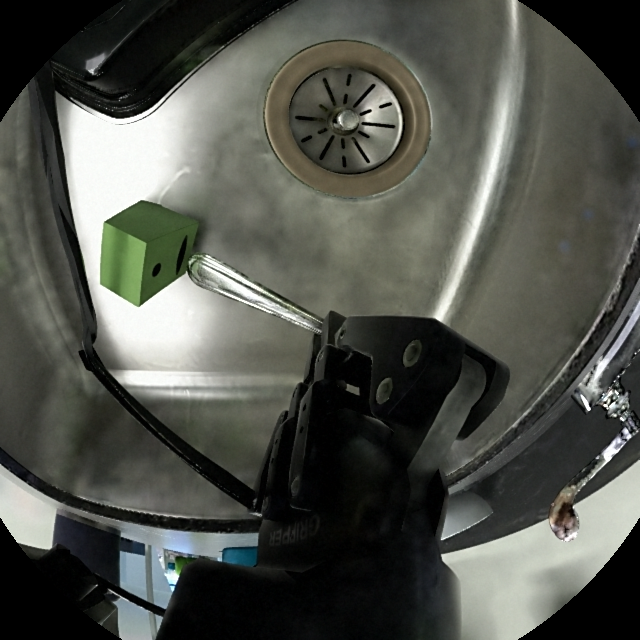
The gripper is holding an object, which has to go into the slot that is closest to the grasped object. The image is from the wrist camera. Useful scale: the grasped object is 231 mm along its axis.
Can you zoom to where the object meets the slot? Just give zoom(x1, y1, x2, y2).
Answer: zoom(140, 200, 300, 360)
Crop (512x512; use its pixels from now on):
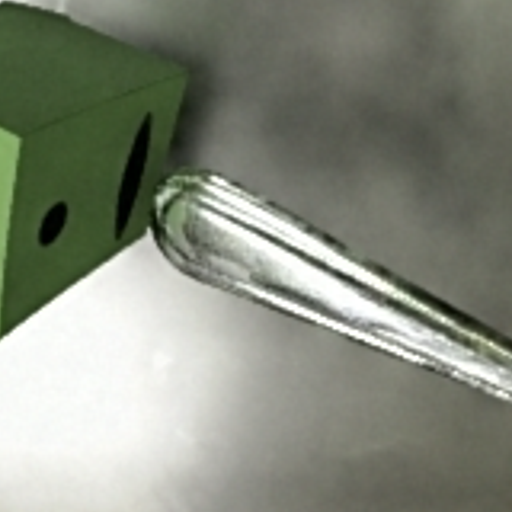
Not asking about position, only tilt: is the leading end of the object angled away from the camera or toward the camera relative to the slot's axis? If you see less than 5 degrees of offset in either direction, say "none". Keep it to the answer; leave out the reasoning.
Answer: none
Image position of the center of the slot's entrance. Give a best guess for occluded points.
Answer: (132, 178)
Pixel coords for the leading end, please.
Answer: (152, 199)
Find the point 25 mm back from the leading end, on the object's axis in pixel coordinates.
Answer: (262, 254)
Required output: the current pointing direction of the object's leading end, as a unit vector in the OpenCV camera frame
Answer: [-0.89, -0.43, -0.15]
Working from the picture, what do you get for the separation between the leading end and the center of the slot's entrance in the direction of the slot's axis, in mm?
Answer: 6.0 mm
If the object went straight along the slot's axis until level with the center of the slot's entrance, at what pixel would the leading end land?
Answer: (127, 187)
